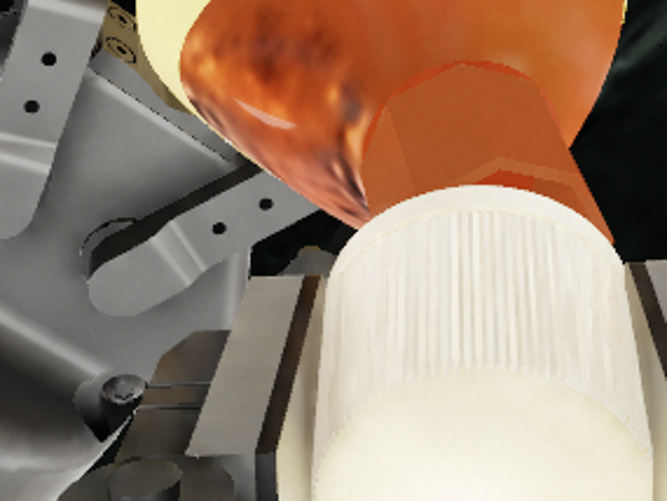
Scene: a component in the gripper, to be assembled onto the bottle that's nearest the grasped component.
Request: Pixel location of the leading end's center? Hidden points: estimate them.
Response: (480, 306)
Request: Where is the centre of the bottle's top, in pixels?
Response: (503, 259)
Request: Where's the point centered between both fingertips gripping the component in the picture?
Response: (478, 395)
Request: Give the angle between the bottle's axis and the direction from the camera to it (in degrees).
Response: 37
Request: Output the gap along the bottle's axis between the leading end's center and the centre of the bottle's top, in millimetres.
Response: 8.5
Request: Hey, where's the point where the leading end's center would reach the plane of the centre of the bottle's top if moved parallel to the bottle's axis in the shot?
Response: (462, 257)
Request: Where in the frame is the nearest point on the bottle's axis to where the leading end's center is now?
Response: (522, 307)
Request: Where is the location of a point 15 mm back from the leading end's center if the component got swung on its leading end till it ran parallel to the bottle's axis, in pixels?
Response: (515, 405)
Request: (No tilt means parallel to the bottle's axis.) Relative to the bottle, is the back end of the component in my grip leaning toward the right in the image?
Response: No
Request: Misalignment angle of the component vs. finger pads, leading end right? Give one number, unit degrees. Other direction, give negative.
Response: 0
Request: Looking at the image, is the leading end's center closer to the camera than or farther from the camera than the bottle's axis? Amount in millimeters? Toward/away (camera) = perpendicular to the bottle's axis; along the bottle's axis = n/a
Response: 2.1 mm closer
